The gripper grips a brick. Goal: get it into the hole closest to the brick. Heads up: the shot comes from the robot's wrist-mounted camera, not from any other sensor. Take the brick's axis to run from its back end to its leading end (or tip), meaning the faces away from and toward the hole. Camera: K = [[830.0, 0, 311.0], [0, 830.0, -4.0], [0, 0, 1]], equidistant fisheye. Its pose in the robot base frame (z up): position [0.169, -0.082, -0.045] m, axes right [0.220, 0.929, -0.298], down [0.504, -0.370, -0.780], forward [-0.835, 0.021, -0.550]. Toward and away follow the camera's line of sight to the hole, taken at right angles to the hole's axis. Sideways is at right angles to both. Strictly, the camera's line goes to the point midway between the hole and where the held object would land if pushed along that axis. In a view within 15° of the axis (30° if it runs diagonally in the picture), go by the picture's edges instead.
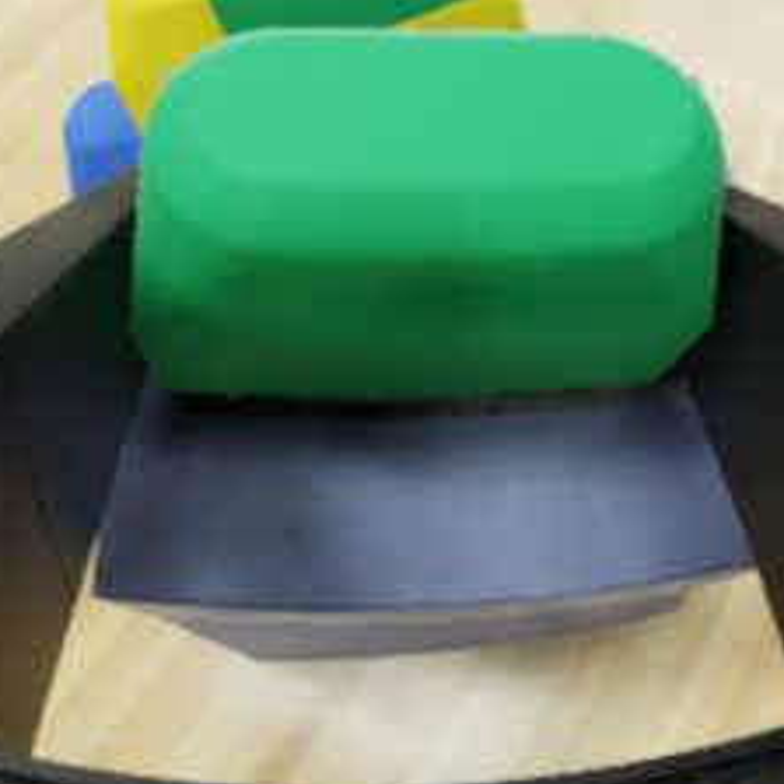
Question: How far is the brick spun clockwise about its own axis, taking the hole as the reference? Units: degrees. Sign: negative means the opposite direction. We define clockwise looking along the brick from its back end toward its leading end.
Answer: 1
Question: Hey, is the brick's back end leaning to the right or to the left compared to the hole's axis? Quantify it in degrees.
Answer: 0°
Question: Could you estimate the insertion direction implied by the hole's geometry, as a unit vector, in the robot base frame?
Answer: [-0.23, -0.25, -0.94]
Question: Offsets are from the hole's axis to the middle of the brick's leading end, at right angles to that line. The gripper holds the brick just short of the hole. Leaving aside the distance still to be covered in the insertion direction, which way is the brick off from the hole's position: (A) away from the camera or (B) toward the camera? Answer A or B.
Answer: B
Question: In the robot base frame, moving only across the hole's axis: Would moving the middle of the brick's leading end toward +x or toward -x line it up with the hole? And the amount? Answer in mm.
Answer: +x, 1 mm
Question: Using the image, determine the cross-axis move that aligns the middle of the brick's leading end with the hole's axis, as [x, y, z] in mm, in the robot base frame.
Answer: [0.9, 7.8, -2.3]
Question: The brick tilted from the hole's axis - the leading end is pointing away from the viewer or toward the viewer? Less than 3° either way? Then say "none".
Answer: none
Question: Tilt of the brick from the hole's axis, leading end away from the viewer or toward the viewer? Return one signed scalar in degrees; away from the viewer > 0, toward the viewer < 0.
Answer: 1
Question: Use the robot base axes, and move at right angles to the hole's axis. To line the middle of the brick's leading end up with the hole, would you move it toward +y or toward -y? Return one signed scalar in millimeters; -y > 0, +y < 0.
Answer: -8
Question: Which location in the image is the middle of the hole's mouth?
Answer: [467, 287]
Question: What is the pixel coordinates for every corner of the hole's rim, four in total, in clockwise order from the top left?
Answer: [237, 187], [658, 182], [705, 377], [222, 398]
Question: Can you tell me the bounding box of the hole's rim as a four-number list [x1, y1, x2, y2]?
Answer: [222, 182, 705, 398]
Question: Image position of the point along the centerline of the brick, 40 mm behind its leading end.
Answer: [451, 106]
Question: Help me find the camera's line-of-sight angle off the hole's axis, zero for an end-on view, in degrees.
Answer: 27°
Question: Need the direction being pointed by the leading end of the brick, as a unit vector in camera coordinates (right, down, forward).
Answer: [0.01, 0.70, 0.72]
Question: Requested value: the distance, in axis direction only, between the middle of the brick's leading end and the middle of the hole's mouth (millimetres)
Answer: 4 mm
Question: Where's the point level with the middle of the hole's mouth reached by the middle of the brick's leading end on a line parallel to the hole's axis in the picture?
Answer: [409, 295]
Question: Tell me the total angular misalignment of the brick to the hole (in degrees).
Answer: 1°
